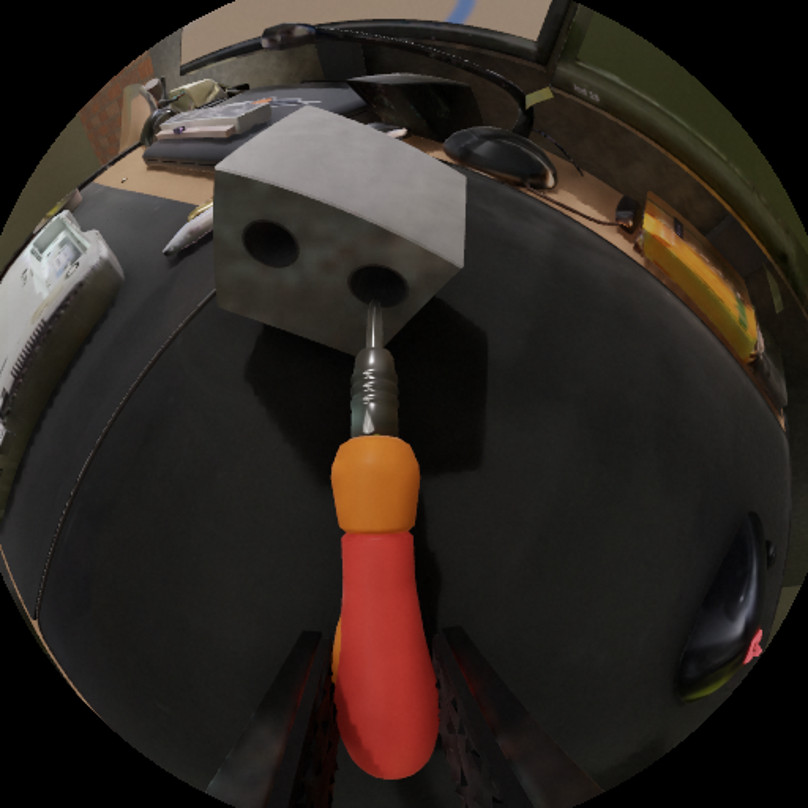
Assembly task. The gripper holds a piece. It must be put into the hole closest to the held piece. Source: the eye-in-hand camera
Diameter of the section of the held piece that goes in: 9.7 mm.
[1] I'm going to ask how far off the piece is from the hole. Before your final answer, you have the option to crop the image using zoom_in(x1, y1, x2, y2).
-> zoom_in(290, 190, 550, 450)
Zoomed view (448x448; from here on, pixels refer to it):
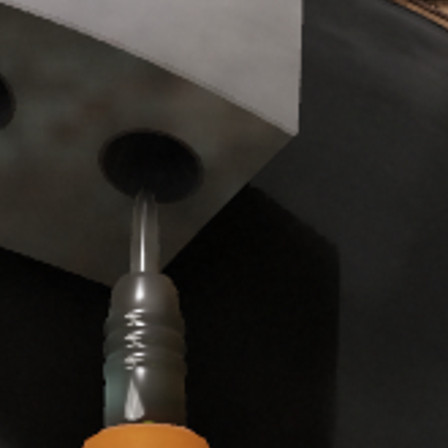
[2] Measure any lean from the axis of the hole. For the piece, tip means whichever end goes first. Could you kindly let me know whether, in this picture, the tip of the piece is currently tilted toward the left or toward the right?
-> The tip is tilted toward the left.
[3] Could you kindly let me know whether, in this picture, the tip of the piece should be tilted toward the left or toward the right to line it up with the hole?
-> The tip should be tilted toward the right.
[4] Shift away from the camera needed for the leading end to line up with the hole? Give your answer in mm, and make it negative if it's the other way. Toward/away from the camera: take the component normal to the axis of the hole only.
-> -2
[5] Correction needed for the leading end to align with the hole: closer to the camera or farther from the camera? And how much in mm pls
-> Closer, 2 mm
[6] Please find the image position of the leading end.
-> (145, 187)
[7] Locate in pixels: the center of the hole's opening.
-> (150, 168)
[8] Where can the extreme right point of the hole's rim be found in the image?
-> (197, 182)
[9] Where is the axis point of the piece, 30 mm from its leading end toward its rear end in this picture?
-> (145, 392)
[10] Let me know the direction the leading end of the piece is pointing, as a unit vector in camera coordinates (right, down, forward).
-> [-0.04, -0.94, 0.34]
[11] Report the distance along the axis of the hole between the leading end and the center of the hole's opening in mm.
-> 2 mm
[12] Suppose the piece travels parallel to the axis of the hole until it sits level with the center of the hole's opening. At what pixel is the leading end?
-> (148, 179)
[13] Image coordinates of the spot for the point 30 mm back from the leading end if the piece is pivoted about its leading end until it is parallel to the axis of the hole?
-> (93, 385)
